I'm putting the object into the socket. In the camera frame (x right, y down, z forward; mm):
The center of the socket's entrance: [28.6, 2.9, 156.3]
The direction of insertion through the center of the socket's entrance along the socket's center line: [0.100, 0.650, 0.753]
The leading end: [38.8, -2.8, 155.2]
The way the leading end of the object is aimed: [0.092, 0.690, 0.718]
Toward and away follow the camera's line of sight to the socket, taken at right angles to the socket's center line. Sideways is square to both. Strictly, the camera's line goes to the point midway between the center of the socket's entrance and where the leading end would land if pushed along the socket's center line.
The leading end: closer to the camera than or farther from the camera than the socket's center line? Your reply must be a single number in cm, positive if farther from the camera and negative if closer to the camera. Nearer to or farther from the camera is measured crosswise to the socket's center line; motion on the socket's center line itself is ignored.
+0.6
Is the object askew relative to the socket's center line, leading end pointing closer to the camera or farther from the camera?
Closer
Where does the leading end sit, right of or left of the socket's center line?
Right
